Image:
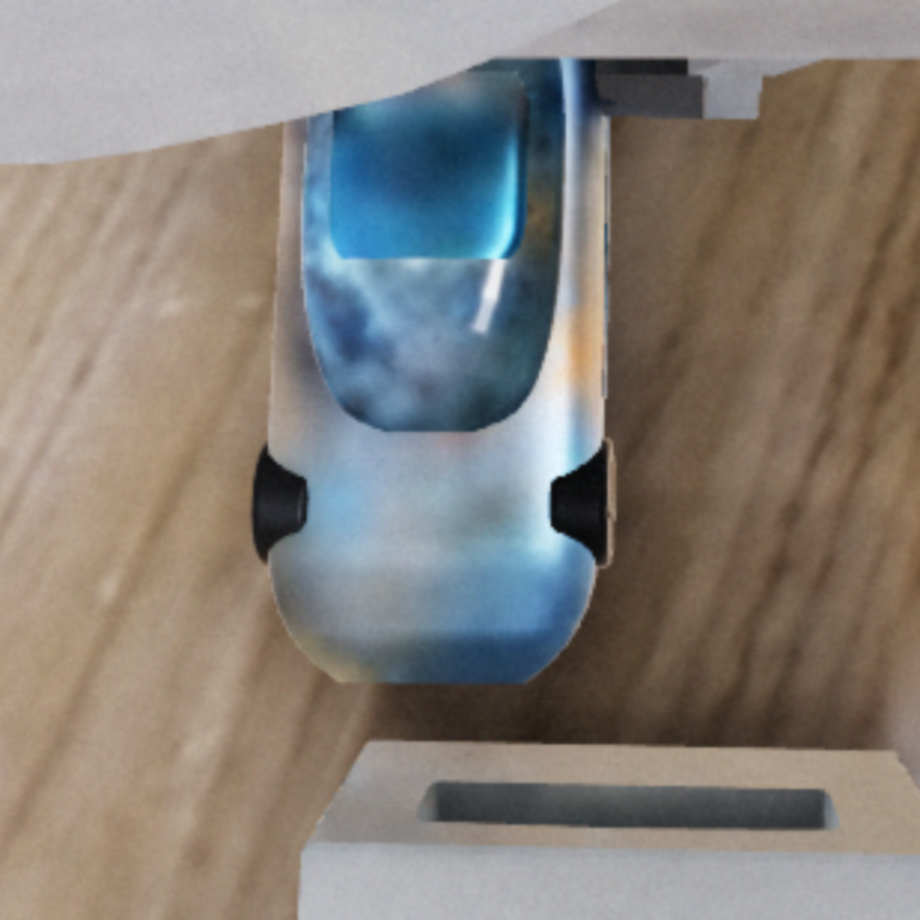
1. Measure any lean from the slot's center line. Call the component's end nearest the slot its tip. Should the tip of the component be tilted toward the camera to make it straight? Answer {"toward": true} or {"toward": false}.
{"toward": false}
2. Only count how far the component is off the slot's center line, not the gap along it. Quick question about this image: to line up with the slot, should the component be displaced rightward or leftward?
It should be displaced rightward.
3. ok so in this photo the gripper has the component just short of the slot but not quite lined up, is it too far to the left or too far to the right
too far to the left
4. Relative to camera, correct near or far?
Near
